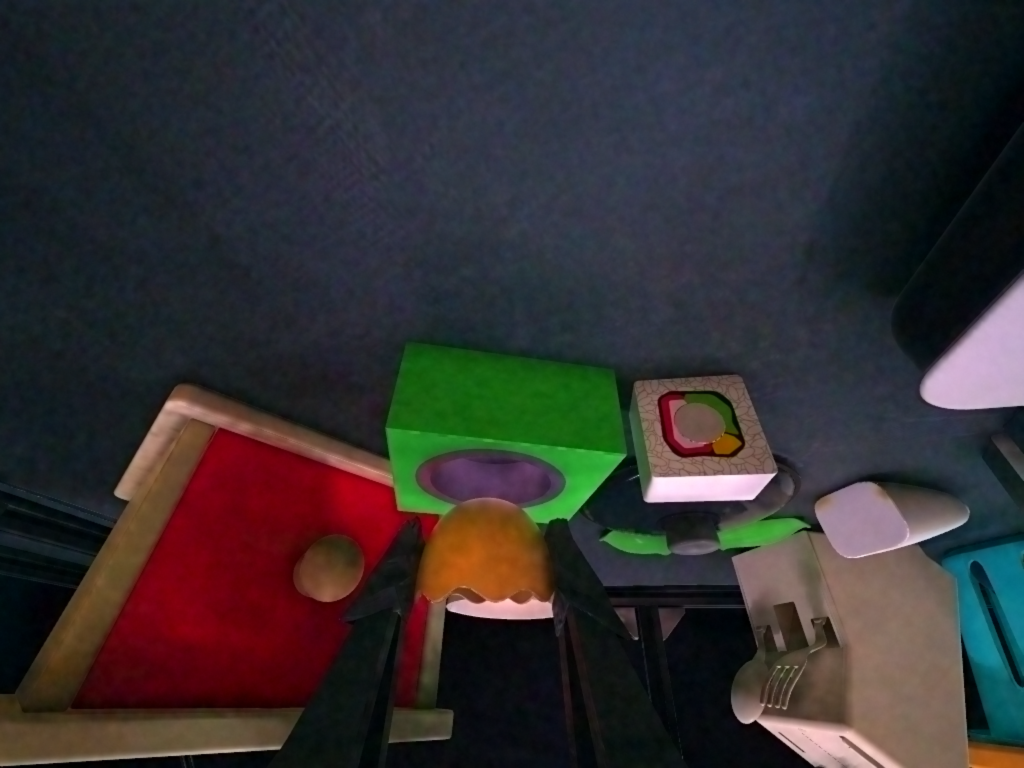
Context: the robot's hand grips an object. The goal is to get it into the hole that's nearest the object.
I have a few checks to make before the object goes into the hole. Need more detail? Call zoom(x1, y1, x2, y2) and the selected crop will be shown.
zoom(390, 390, 630, 630)
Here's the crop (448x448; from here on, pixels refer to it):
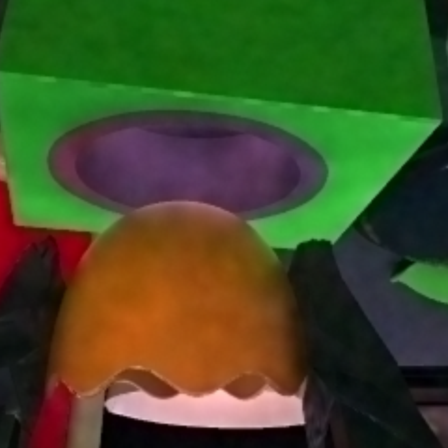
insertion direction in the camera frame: [0.03, -0.80, 0.60]
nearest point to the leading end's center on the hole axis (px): (185, 210)
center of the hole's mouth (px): (187, 175)
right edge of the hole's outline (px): (299, 181)
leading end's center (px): (183, 204)
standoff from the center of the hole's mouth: 6.8 mm

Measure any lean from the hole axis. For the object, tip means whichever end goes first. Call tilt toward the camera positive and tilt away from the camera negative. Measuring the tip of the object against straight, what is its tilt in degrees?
+7°

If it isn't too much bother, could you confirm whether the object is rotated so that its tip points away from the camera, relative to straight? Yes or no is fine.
No
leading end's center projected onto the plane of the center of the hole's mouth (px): (185, 169)

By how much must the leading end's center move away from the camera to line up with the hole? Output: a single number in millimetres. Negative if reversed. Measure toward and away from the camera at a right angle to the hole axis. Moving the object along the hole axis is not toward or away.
2.8

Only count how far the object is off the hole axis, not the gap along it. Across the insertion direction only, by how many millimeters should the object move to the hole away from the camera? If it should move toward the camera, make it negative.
+2.8 mm
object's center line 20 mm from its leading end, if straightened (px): (175, 321)
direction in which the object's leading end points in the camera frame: [0.01, -0.87, 0.49]
